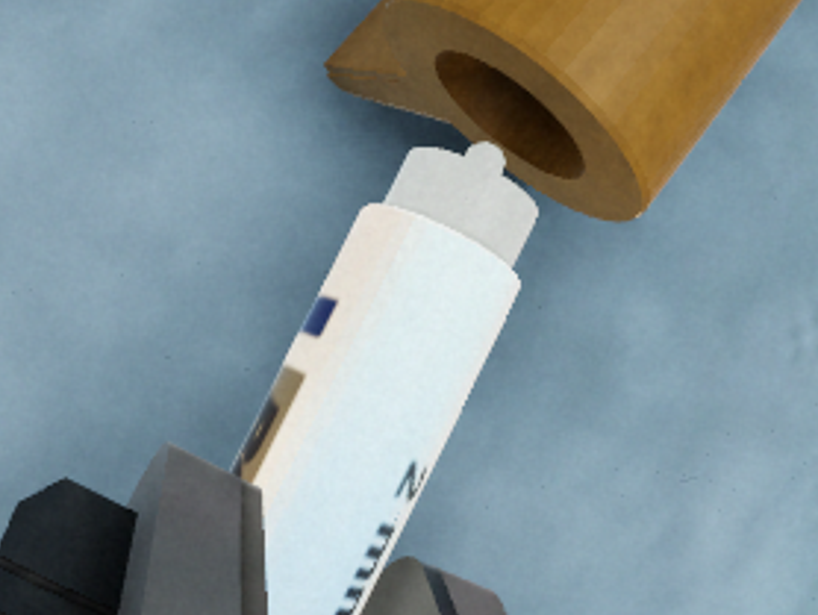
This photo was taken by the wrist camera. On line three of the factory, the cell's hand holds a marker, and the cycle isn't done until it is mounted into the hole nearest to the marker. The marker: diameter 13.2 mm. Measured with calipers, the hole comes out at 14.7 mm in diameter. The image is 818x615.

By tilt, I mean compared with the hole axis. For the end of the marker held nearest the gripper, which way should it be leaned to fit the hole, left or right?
left
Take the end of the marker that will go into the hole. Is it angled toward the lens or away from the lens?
Away from the lens
